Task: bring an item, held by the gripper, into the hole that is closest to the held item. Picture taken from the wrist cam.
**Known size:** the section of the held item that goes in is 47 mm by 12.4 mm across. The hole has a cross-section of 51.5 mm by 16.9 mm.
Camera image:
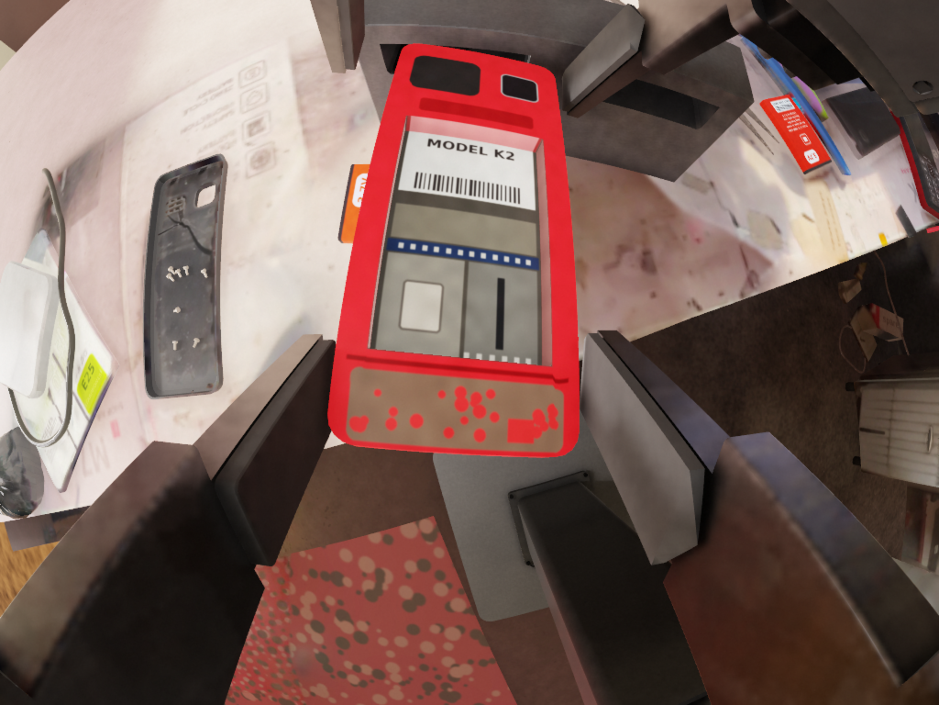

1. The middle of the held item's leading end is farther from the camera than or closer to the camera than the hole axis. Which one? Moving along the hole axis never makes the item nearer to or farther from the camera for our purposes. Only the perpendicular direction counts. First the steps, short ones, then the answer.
Leading end at (476, 67), hole at (454, 62)
Gap along the axis ≈ 11.2 mm
Pushed straight in, it lands at (481, 45)
Its miss has a component of 21.9 px closer to the camera
Scale that way ≈ 1.92 px/mm
Offset = 21.9 / 1.92 = 11.4 mm
=> Closer
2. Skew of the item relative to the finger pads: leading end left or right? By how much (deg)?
4° right
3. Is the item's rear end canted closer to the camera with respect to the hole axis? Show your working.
If it were straight, the item would be seen about 47° from end-on
It's seen about 35° from end-on
Its rear end leans 47 - 35 = 12° closer to the camera, so its leading end points farther from the camera
=> Yes
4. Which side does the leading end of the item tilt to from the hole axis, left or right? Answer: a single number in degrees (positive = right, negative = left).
-4
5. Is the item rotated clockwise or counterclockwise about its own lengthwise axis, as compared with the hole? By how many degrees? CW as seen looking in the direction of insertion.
10° clockwise
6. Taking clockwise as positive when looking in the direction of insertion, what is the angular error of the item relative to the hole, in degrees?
10°
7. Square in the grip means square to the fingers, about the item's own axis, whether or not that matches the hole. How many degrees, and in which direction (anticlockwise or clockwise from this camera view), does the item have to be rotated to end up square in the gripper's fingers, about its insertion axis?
10°, anticlockwise
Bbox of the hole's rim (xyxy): [379, 43, 530, 86]
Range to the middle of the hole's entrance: 15.6 cm
